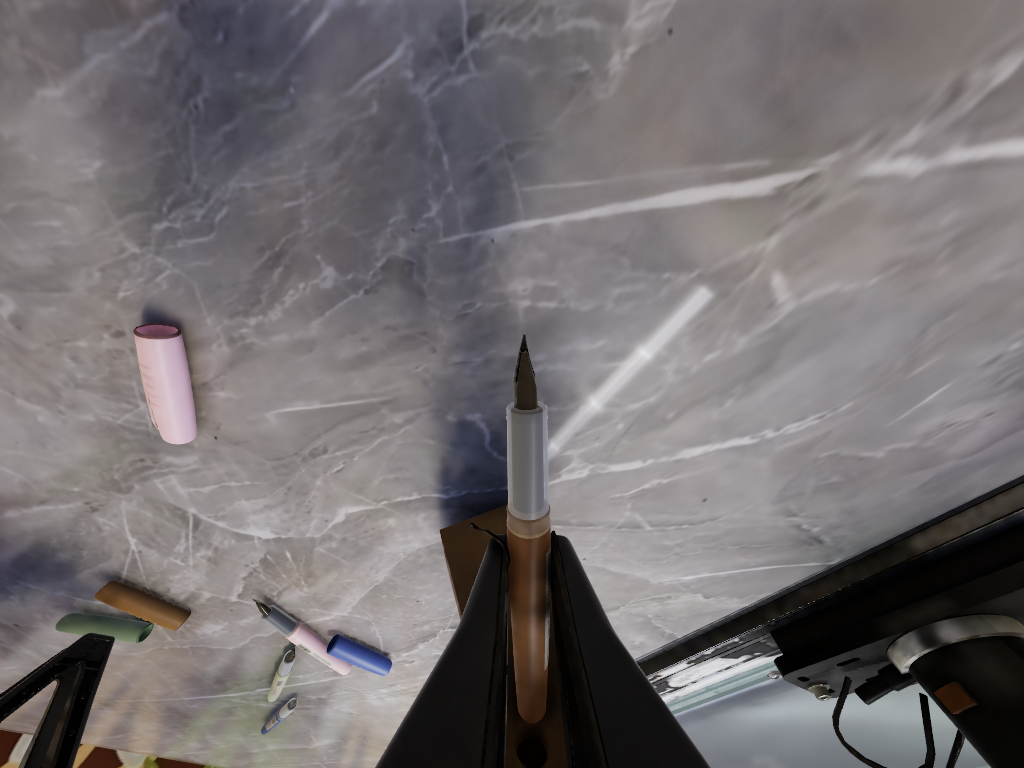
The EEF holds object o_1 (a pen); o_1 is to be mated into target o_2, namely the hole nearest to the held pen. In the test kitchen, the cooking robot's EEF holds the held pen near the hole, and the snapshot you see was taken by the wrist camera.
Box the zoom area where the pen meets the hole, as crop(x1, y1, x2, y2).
crop(430, 558, 640, 768)
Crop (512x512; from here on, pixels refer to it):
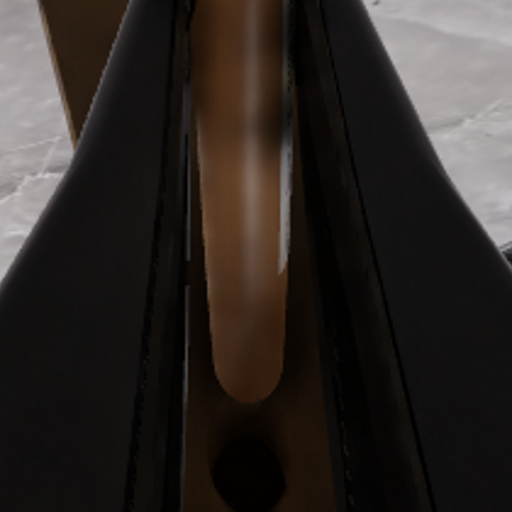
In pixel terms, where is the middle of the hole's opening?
(249, 447)
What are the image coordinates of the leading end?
(248, 364)
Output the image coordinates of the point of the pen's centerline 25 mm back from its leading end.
(246, 238)
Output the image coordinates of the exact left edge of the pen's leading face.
(214, 365)
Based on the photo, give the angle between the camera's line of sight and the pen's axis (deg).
27.2°
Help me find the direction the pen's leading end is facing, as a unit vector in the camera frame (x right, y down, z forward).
[0.03, 0.96, 0.28]
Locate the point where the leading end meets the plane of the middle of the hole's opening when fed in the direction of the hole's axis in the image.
(247, 371)
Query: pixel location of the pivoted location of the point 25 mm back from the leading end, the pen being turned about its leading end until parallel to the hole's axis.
(250, 289)
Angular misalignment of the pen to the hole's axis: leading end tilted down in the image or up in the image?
Down
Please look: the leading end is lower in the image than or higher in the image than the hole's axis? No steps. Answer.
Higher
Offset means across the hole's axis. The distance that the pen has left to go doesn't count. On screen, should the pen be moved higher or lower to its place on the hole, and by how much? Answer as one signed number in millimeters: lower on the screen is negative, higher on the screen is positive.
-7.2 mm
